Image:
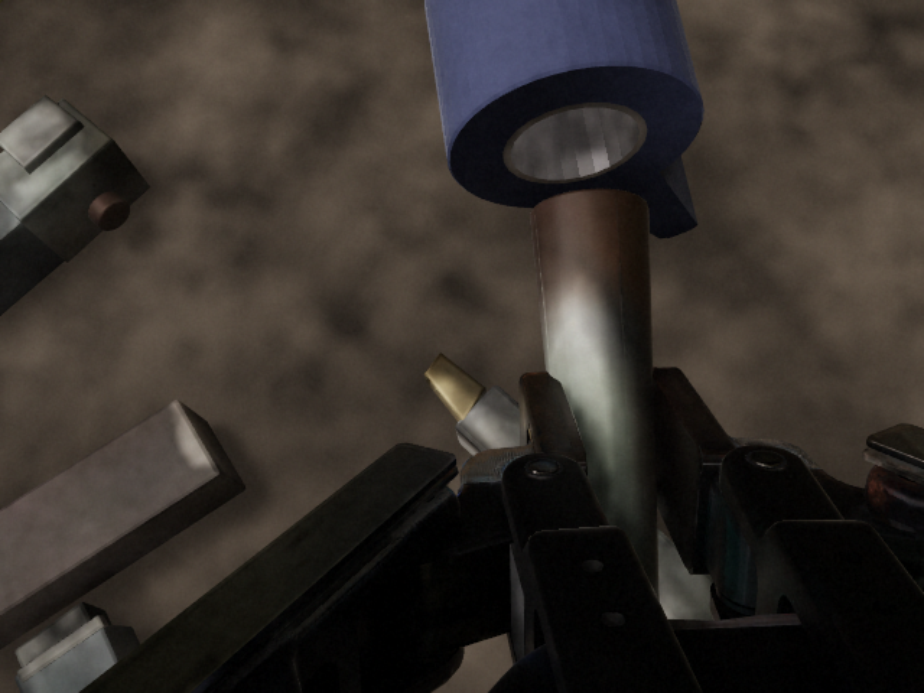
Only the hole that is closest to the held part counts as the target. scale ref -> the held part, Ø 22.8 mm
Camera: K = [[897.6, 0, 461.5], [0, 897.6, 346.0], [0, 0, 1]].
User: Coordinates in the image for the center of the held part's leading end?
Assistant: (588, 210)
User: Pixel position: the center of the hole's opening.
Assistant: (574, 146)
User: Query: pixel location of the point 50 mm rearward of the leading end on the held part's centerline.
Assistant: (605, 471)
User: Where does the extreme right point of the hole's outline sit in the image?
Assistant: (640, 130)
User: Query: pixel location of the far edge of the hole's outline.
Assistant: (580, 177)
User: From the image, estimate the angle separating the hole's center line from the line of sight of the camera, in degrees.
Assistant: 60°
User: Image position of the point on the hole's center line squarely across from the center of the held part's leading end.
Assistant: (587, 207)
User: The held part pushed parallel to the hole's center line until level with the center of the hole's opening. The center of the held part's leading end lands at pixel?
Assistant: (576, 150)
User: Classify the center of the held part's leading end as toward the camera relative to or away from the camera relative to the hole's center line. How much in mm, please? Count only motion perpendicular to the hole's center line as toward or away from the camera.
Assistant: Away, 2 mm
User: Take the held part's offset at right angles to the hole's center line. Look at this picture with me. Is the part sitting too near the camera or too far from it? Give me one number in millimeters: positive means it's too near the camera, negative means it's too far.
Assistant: -2 mm
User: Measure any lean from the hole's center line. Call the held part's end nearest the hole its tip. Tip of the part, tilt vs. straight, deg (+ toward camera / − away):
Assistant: 5°
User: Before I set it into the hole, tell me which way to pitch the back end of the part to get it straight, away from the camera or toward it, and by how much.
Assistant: Toward the camera by 5°
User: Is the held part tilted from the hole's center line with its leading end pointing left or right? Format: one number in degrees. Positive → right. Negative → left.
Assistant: 7
